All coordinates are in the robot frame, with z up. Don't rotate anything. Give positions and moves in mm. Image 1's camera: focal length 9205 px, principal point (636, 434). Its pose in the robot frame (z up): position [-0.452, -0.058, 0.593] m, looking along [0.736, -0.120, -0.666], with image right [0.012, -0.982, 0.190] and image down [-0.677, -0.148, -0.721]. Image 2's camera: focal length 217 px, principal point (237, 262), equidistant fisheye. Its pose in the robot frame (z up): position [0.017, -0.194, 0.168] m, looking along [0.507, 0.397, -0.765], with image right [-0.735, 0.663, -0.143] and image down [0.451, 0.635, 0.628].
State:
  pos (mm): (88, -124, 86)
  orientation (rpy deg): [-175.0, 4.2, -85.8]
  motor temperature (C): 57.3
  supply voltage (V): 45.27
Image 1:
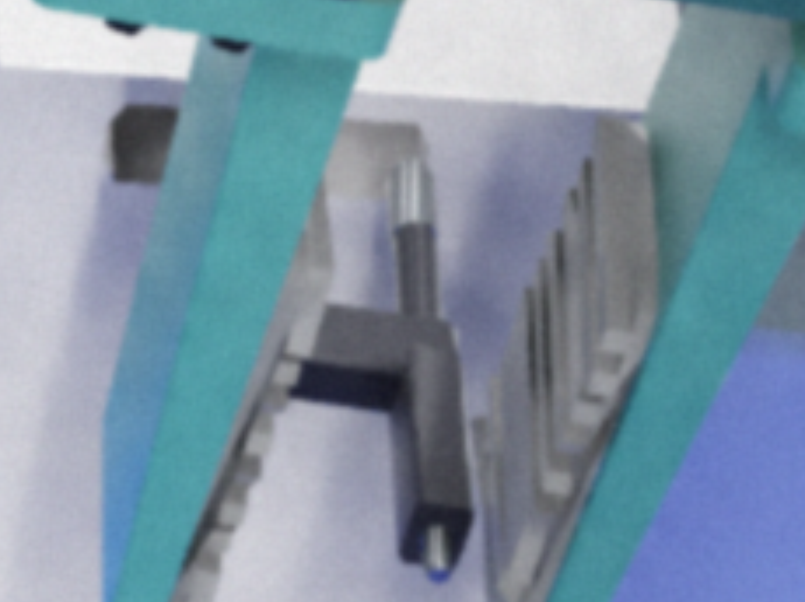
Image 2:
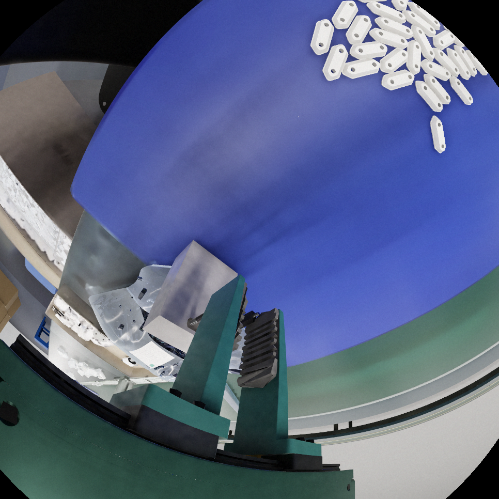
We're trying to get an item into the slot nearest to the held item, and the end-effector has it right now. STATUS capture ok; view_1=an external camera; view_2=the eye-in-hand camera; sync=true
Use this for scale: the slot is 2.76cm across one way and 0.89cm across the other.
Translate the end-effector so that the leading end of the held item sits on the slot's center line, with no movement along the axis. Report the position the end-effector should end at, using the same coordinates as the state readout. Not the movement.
(88, -122, 83)
